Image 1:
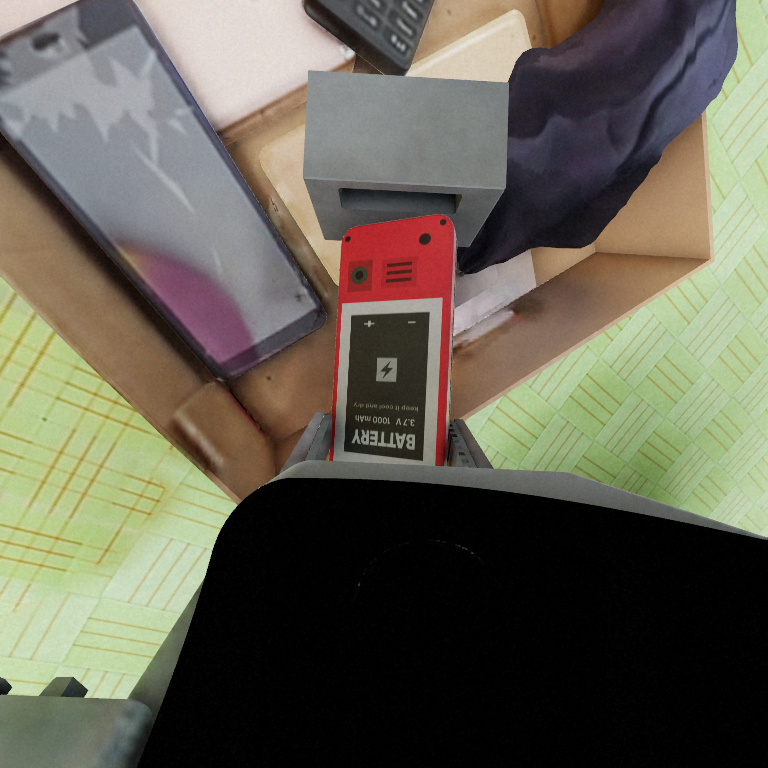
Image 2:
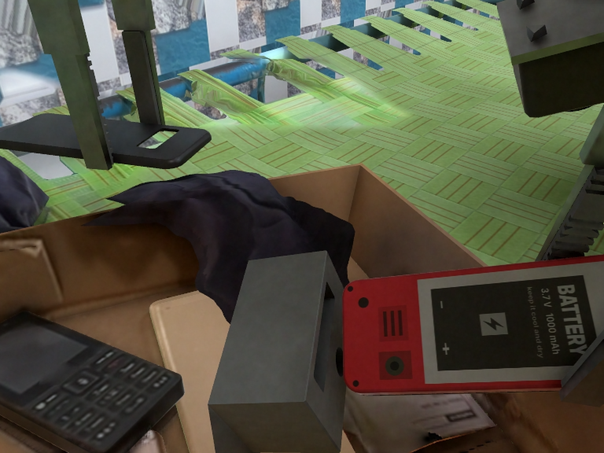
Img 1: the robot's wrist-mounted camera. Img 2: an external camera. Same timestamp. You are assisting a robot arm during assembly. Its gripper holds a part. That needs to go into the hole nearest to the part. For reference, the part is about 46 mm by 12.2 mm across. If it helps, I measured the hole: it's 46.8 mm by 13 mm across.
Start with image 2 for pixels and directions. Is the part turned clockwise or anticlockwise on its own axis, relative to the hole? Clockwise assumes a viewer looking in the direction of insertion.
anticlockwise

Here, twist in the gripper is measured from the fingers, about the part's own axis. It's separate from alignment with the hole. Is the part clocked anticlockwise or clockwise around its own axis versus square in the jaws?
anticlockwise

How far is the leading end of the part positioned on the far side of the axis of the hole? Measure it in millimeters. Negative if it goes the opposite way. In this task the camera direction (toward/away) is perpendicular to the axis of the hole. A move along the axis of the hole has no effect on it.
3.6

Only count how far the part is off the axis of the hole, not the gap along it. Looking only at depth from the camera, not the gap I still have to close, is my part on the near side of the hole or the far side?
It's on the far side.

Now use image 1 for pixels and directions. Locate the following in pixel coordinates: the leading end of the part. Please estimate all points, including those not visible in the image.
[398, 227]

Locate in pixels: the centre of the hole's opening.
[399, 201]

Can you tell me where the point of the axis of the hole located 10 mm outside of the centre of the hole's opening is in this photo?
[398, 226]

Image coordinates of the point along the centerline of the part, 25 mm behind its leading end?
[395, 288]

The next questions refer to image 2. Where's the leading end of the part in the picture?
[346, 337]

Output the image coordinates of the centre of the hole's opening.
[325, 333]

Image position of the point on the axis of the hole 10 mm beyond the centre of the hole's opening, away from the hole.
[348, 332]

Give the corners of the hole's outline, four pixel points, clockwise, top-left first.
[326, 280], [335, 298], [323, 393], [313, 376]

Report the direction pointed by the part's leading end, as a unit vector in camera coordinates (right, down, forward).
[-0.93, 0.14, 0.34]

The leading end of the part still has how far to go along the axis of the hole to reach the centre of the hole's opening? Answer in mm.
7.8 mm

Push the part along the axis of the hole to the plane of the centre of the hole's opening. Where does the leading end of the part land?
[328, 338]

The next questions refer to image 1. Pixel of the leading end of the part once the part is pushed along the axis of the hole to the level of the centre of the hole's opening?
[399, 208]
